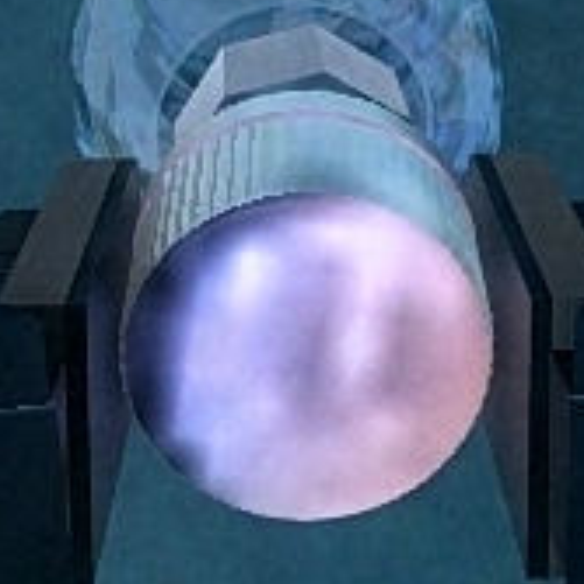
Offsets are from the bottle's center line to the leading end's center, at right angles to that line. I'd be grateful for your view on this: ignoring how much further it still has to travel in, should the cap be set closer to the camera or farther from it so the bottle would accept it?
closer
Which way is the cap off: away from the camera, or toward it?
away
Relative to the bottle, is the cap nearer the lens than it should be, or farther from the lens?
Farther
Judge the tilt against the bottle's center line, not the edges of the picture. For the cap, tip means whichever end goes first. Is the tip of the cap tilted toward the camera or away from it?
toward
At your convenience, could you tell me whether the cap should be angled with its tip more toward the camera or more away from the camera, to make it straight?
Away
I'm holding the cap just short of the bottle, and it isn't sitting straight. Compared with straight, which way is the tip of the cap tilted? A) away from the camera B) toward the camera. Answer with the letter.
B
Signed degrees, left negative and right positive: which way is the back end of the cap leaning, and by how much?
-3°
